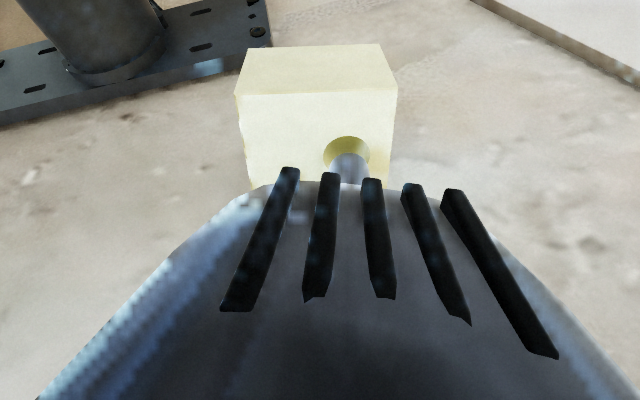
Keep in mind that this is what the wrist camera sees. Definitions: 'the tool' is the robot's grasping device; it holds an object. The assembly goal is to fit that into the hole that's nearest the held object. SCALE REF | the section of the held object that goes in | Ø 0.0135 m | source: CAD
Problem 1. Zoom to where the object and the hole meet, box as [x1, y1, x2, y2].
[250, 110, 430, 290]
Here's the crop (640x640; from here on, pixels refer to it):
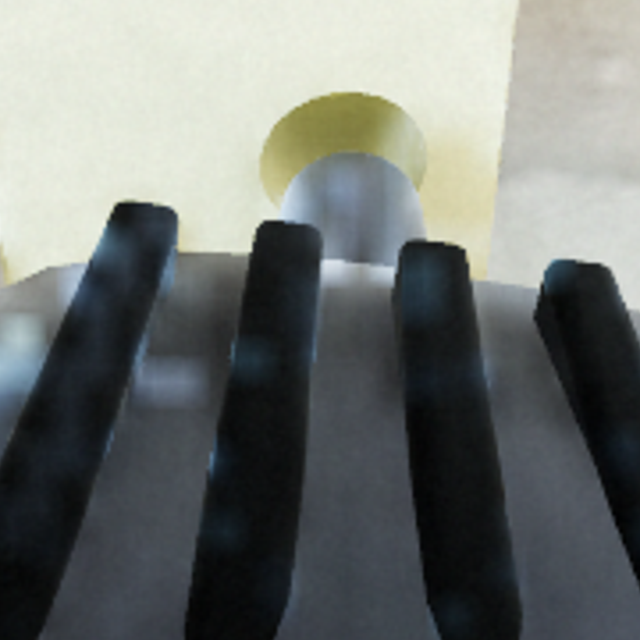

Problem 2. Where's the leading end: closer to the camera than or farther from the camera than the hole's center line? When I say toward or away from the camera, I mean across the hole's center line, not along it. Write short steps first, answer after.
Leading end at (351, 214), hole at (343, 165)
Gap along the axis ≈ 9.7 mm
Pushed straight in, it lands at (341, 150)
Its miss has a component of 14.8 px closer to the camera
Scale that way ≈ 9.27 px/mm
Offset = 14.8 / 9.27 = 1.6 mm
So: closer

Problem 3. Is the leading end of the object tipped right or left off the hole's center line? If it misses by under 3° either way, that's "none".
right

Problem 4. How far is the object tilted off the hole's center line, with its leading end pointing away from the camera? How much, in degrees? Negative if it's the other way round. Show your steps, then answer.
If it were straight, the object would be seen about 37° from end-on
It's seen about 22° from end-on
Its back end leans 37 - 22 = 15° closer to the camera, so its leading end points farther from the camera
So: 15

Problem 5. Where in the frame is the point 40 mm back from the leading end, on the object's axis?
(342, 481)

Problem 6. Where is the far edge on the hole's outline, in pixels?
(353, 231)

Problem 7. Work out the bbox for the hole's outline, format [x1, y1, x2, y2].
[259, 91, 427, 232]

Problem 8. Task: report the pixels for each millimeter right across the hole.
11.1

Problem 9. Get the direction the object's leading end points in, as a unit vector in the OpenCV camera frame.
[0.08, -0.45, 0.89]
